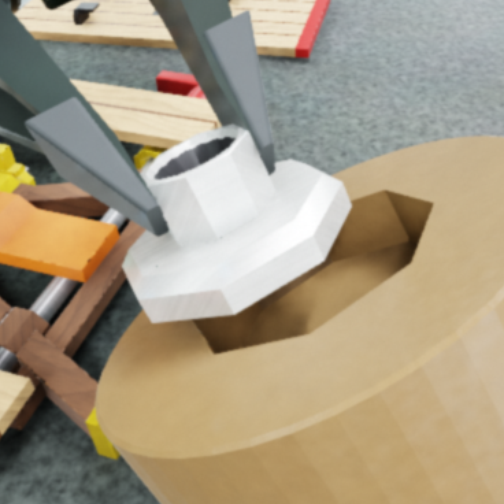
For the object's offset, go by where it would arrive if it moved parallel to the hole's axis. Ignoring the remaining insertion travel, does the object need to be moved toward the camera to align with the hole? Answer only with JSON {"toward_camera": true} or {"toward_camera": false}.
{"toward_camera": true}

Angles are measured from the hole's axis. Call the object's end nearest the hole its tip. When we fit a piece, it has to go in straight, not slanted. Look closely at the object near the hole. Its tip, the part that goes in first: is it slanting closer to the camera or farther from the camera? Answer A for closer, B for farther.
B

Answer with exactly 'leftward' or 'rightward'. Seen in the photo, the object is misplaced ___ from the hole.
leftward

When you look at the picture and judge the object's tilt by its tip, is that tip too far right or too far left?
The tip is too far left.

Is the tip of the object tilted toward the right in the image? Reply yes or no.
no

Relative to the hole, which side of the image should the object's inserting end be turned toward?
Right
